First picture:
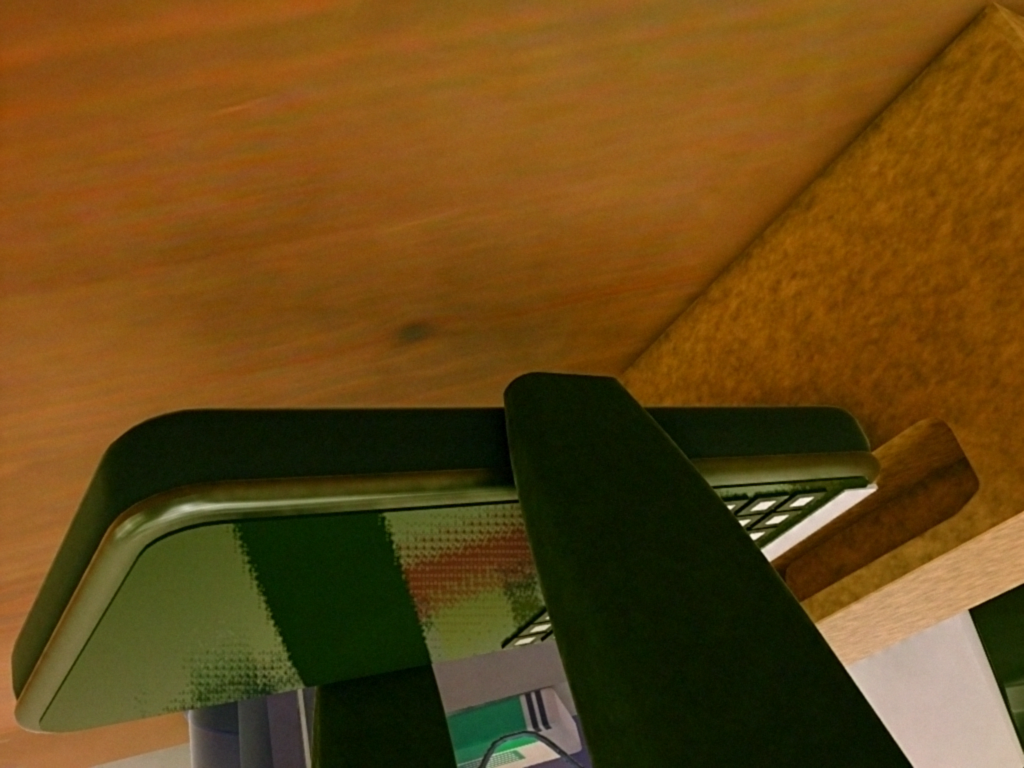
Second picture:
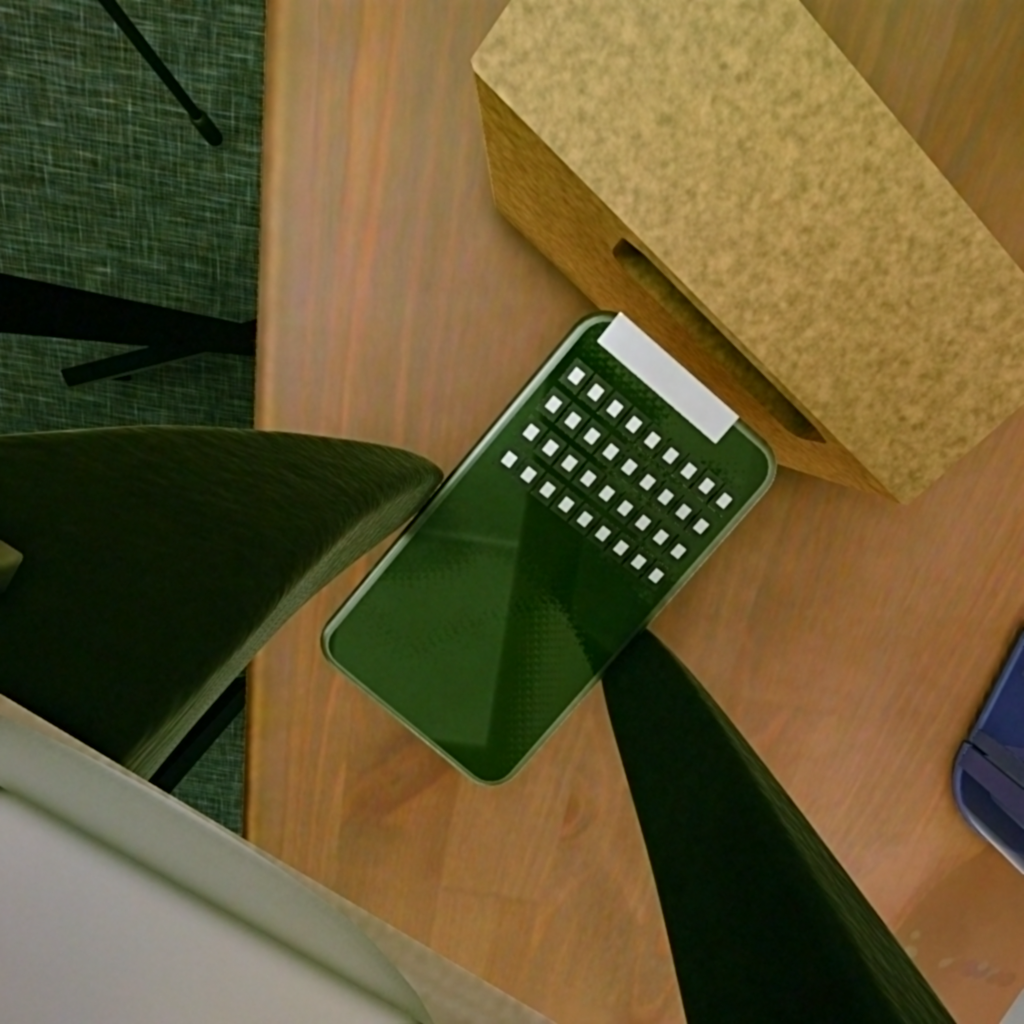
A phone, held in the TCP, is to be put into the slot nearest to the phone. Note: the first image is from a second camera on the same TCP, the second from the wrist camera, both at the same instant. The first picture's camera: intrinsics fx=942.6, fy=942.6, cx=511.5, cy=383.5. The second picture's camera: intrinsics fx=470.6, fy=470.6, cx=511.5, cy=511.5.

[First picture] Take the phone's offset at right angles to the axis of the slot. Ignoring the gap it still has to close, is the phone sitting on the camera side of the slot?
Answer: No
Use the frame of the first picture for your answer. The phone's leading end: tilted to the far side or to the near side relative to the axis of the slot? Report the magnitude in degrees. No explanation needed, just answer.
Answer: near side, 1°
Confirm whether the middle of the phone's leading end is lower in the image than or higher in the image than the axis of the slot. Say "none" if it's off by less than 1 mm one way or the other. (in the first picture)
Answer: higher
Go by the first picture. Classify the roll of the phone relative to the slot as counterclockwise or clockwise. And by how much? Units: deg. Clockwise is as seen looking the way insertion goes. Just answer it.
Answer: counterclockwise, 1°
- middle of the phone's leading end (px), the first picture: [770, 521]
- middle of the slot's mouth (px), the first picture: [817, 540]
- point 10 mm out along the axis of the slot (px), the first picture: [773, 541]
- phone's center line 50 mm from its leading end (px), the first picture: [499, 552]
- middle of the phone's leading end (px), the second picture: [691, 379]
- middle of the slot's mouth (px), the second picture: [718, 347]
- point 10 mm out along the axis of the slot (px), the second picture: [682, 385]
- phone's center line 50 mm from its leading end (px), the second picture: [547, 554]
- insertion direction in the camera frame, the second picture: [0.65, -0.73, -0.22]
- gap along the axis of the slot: 7.0 mm
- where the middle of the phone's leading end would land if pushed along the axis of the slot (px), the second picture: [715, 353]
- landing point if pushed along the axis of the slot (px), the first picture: [801, 521]
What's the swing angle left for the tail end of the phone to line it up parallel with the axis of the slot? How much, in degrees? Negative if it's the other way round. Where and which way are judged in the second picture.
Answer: +4
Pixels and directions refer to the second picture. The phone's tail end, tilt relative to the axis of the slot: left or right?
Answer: right
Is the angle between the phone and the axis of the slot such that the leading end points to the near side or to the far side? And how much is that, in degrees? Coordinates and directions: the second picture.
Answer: far side, 3°
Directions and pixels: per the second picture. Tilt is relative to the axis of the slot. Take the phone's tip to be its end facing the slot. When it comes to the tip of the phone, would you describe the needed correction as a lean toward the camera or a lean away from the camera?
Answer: Toward
